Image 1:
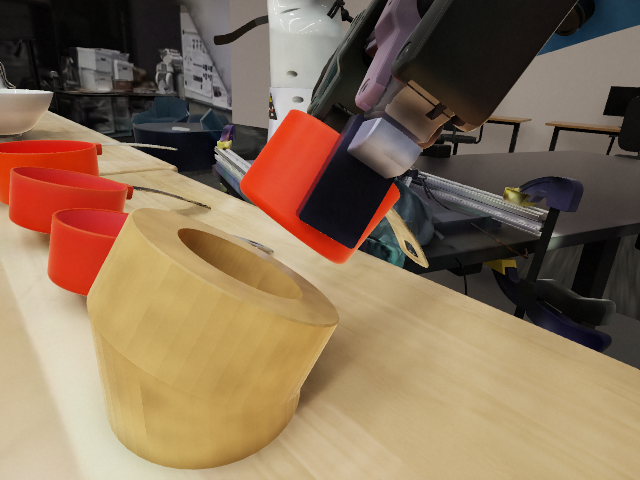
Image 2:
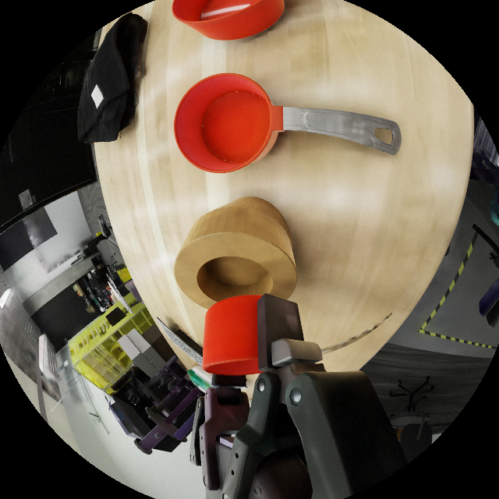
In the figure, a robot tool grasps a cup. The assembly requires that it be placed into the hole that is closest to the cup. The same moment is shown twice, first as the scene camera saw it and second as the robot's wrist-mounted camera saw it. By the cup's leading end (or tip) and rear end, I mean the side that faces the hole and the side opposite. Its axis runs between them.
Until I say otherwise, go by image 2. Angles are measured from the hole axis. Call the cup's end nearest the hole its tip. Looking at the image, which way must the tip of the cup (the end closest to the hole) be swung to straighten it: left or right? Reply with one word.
right
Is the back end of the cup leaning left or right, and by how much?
Right, 8°
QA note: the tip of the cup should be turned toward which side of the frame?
Right
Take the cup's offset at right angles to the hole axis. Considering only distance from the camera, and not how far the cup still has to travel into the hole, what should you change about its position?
Move it closer to the camera
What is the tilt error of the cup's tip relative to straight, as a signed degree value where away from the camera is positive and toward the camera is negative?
-4°
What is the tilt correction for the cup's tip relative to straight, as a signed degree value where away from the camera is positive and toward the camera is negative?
+4°
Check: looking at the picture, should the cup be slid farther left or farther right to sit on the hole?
Farther left
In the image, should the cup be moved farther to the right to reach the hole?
No
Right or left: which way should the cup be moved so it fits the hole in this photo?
left
